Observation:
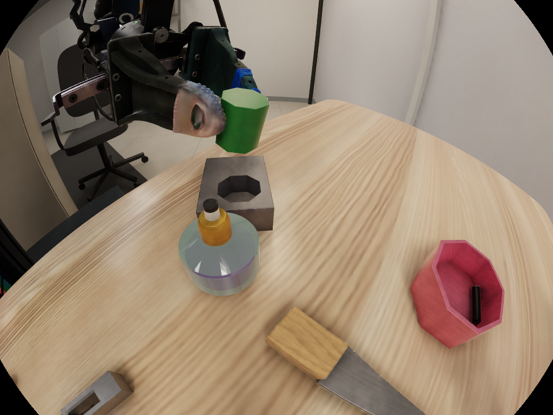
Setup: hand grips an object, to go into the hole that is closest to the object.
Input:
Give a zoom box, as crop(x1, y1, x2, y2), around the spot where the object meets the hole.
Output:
crop(160, 90, 310, 240)
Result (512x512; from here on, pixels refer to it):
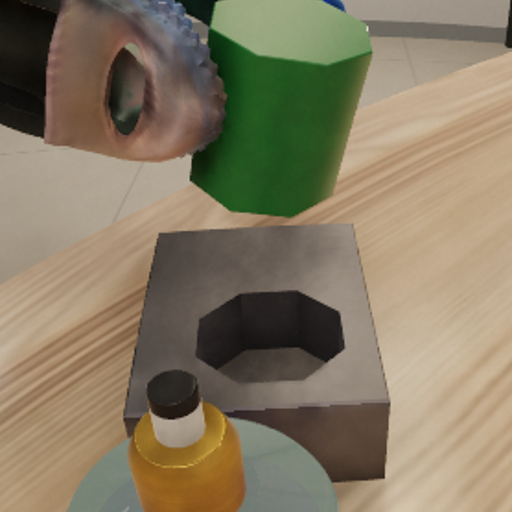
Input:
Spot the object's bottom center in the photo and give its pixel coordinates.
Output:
x=261, y=171
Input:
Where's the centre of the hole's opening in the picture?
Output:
x=269, y=333
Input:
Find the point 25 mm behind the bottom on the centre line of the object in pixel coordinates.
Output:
x=288, y=41
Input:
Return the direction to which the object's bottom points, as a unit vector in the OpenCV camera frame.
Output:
[-0.27, 0.59, 0.76]
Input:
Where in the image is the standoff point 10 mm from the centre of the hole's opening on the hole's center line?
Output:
x=267, y=291
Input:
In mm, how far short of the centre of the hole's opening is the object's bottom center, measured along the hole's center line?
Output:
35 mm
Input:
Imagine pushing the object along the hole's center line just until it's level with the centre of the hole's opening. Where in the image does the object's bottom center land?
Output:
x=269, y=333
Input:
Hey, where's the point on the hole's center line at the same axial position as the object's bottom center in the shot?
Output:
x=262, y=171
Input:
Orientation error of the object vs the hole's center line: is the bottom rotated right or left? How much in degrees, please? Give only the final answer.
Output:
Left, 10°
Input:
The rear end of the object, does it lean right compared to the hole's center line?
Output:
Yes
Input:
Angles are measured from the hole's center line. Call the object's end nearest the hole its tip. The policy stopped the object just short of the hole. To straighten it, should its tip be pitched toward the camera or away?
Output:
Its tip should be pitched toward the camera.
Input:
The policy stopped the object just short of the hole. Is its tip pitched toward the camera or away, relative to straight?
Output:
Its tip is pitched away from the camera.
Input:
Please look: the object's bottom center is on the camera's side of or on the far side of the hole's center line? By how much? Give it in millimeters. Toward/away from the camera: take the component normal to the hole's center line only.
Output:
0 mm
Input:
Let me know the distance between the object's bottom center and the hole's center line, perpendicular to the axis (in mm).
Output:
0 mm
